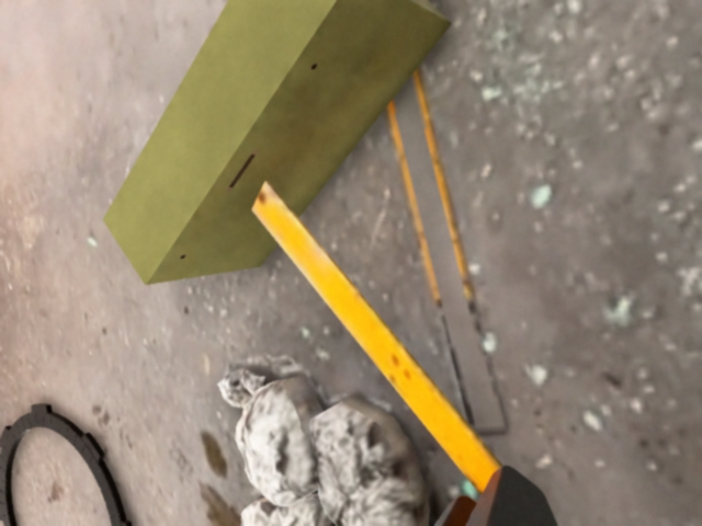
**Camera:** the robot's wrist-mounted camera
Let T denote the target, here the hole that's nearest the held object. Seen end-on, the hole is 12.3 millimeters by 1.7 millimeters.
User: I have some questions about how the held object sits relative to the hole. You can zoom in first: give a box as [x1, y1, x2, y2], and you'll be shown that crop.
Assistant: [150, 140, 370, 360]
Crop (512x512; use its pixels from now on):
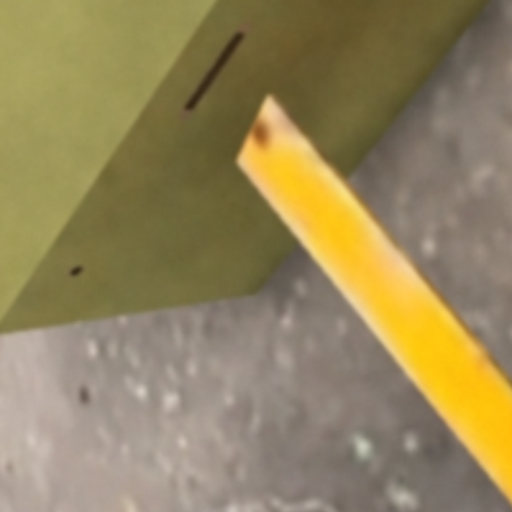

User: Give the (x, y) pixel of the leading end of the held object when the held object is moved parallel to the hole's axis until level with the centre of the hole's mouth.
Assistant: (215, 77)

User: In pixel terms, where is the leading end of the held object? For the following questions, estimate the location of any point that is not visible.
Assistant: (253, 126)

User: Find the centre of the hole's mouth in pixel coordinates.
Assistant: (214, 71)

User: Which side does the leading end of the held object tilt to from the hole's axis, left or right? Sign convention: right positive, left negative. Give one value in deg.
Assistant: -1.6

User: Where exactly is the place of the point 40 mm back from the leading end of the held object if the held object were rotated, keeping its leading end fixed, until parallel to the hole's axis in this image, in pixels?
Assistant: (459, 391)

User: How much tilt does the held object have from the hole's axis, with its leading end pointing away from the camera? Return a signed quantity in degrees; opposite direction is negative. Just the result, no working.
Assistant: -1.4

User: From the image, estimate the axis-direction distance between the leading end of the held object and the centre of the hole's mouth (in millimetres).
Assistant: 8 mm

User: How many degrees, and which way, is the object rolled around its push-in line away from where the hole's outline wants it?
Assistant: 14.3° counterclockwise.

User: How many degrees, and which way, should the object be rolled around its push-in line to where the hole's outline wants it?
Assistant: 14.3° clockwise.

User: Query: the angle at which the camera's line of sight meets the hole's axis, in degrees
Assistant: 59.5 deg

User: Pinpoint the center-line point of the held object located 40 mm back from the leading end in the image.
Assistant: (468, 386)

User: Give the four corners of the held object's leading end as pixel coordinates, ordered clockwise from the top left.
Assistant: (267, 93), (273, 91), (240, 158), (234, 160)

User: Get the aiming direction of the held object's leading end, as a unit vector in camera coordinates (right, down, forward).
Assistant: [-0.62, -0.73, 0.28]
